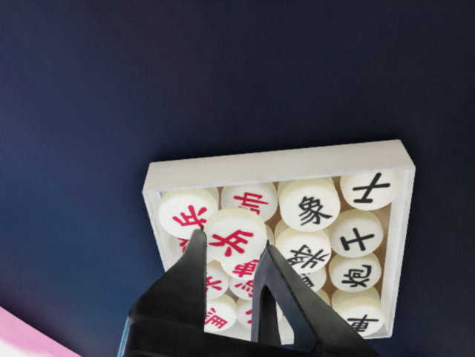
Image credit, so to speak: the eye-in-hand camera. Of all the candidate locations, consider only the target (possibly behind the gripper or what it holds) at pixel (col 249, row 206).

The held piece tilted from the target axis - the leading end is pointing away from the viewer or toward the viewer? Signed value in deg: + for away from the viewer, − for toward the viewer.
0

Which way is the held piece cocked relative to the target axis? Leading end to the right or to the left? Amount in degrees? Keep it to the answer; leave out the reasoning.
1° left

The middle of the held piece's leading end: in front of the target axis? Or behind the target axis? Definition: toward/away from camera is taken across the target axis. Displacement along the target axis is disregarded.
In front

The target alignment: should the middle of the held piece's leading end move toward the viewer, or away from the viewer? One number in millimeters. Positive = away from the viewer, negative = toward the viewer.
2.5
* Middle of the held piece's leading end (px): (234, 229)
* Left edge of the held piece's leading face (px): (204, 229)
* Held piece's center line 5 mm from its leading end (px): (234, 237)
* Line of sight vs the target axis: 39°
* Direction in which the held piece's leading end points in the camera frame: [-0.01, -0.58, 0.81]
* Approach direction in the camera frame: [0.00, -0.58, 0.81]
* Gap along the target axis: 18.4 mm
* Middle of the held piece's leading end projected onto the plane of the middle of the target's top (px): (234, 202)
